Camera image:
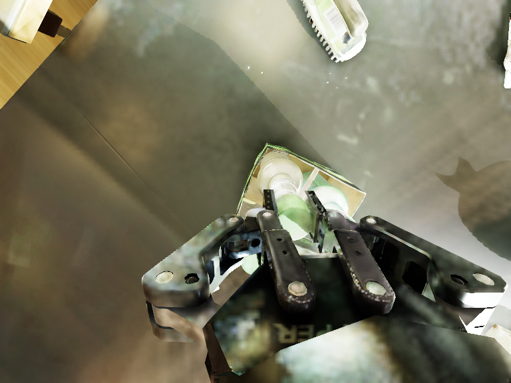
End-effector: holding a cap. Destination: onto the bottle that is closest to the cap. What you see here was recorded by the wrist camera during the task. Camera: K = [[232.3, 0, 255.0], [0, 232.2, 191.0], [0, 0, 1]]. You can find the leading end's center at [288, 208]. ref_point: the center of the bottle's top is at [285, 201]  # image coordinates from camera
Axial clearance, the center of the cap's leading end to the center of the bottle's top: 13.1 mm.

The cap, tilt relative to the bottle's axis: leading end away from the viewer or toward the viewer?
toward
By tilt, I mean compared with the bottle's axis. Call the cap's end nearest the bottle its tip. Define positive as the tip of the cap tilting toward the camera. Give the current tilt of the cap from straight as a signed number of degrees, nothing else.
7
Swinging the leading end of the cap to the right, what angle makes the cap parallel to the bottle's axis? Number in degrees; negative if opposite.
1
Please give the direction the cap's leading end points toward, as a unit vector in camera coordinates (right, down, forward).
[-0.02, -0.39, 0.92]
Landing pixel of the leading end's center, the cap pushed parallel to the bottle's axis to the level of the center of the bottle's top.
[286, 202]
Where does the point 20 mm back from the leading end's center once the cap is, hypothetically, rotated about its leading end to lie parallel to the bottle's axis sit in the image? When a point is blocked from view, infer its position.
[291, 219]
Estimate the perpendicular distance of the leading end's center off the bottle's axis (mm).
1.5 mm
